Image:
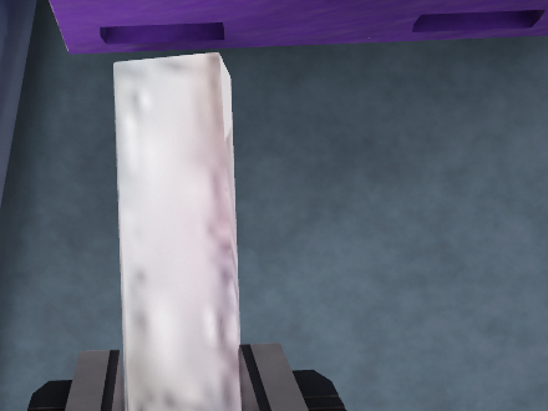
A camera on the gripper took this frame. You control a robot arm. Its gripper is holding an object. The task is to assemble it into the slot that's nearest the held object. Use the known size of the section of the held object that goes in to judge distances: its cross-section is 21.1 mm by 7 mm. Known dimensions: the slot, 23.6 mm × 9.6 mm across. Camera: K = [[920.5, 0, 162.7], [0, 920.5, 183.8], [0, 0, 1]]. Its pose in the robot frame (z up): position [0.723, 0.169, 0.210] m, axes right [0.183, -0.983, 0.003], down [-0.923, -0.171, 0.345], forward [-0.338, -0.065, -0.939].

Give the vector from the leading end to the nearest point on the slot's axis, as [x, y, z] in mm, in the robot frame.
[-0.8, 1.1, -0.8]

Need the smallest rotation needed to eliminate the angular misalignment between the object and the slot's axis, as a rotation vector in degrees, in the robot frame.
[0, -1, 0]

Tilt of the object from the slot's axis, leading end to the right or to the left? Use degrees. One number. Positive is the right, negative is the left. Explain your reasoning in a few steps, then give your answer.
Leading end at [170, 62]
50 mm back along its center line: [179, 334]
If it were straight, that would be at [180, 334]
The difference has a component of 1.0 px to the left
At about 5.7 px/mm, that's 1.0 / 5.7 = 0.2 mm
Its rear end leans asin(0.2 / 50) = 0° that way
Answer: 0

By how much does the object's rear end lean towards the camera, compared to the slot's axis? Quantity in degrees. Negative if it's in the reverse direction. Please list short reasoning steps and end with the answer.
If it were straight, the object would be seen about 72° from end-on
It's seen about 71° from end-on
Its rear end leans 72 - 71 = 1° nearer to the camera, so its leading end points further from the camera
Answer: 1

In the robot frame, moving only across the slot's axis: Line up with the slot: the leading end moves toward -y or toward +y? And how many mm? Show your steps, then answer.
Move to the right ≈ -1.3 mm, along [0.22, -0.98, 0.00]
Move further from the camera ≈ 1.0 mm, along [-0.50, -0.11, -0.86]
y: -1.3 × -0.98 + 1.0 × -0.11 = 1.2 mm
Answer: 1.2 mm +y

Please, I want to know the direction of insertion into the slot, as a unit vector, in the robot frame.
[0.84, 0.19, -0.51]

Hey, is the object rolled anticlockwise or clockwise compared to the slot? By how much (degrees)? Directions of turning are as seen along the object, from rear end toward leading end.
8 deg anticlockwise

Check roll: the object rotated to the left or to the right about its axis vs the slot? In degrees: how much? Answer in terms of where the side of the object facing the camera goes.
8 deg left

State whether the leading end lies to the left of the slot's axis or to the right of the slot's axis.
right

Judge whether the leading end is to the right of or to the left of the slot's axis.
right

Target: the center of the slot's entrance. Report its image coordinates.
[162, 33]

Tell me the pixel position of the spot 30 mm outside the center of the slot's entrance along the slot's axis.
[168, 190]

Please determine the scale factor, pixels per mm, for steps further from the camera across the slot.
1.8

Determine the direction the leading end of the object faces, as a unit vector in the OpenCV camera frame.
[-0.03, -0.98, 0.20]

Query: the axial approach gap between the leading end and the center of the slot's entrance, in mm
6.0

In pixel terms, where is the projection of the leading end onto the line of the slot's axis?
[163, 64]

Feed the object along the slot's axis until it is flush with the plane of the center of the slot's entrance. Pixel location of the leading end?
[169, 31]
